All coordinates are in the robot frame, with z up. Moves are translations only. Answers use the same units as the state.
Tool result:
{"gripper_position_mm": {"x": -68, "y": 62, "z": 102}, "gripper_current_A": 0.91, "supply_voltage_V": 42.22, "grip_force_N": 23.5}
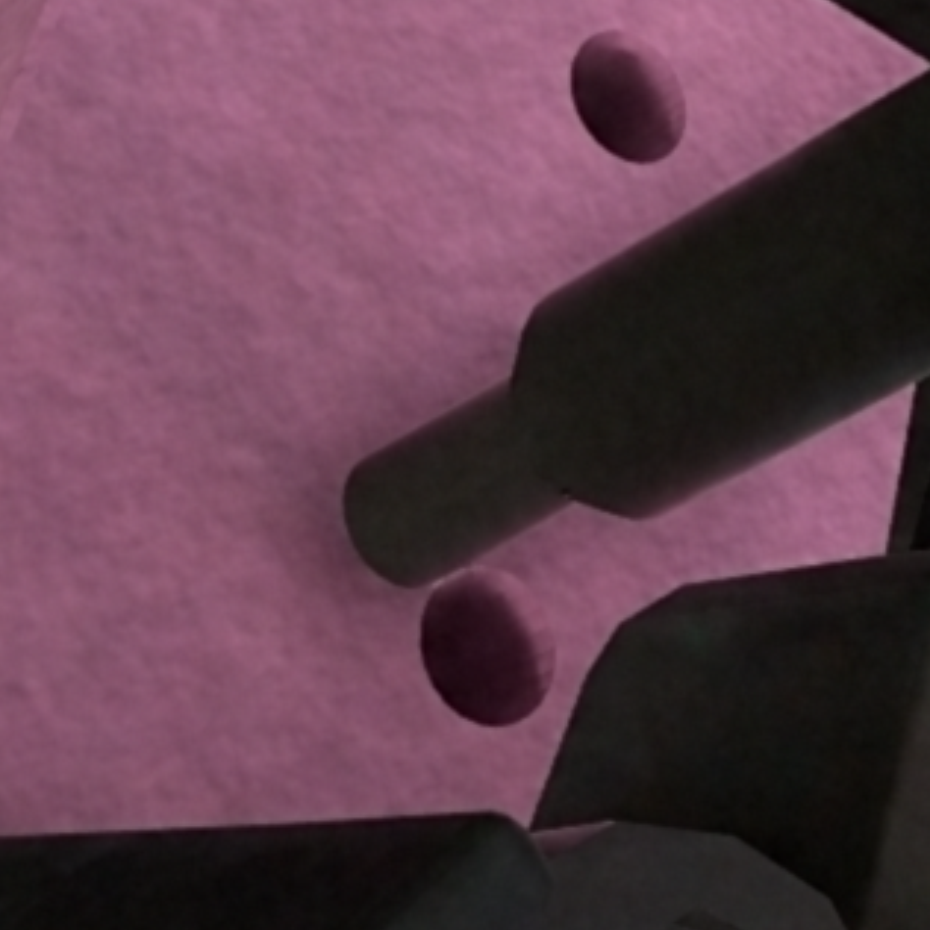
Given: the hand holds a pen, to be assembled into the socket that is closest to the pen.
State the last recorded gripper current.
0.91 A
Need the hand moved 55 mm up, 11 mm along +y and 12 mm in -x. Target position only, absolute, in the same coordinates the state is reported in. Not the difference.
{"x": -80, "y": 73, "z": 157}
